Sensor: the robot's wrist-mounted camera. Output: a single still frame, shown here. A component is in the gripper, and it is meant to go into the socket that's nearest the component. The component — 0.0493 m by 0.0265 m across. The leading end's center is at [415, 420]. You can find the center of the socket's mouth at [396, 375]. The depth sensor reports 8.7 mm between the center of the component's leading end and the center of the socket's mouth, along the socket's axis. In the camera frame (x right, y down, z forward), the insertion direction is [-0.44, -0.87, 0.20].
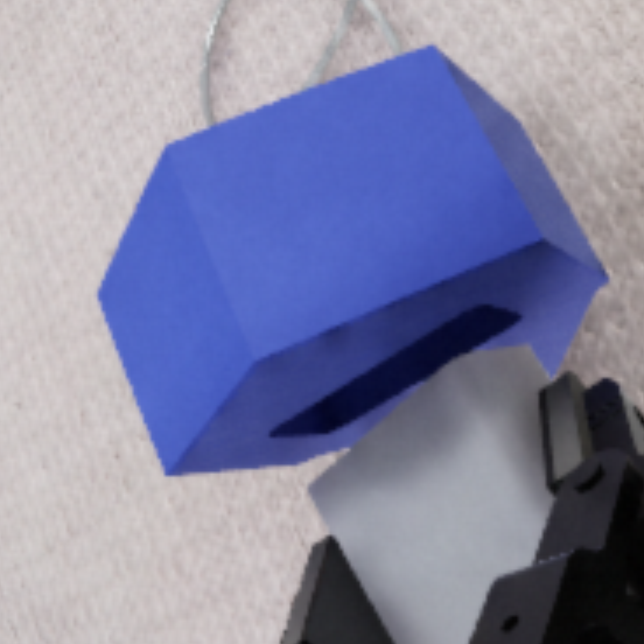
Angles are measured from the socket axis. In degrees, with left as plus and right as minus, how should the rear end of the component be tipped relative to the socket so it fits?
+4°
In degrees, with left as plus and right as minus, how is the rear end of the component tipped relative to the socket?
-4°
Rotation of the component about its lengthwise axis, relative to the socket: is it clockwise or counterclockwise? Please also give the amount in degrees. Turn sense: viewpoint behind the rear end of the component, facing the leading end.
16° counterclockwise
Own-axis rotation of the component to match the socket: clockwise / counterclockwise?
clockwise
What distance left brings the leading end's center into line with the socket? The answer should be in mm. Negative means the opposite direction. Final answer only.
0
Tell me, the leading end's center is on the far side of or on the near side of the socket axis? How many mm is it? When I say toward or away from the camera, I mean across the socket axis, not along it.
Can't tell exactly from this view: somewhere between 7 mm to the near side and 6 mm to the far side. I'd look again from closer, or from another side.
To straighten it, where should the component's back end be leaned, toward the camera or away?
It should be leaned away from the camera.
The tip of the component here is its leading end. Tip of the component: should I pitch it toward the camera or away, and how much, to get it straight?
Toward, 3°
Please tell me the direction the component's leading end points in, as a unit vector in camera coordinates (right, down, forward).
[-0.50, -0.83, 0.25]
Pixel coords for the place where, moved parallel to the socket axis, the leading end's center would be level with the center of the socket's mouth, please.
[396, 380]
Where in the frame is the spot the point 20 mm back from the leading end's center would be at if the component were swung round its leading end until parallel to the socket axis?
[460, 512]
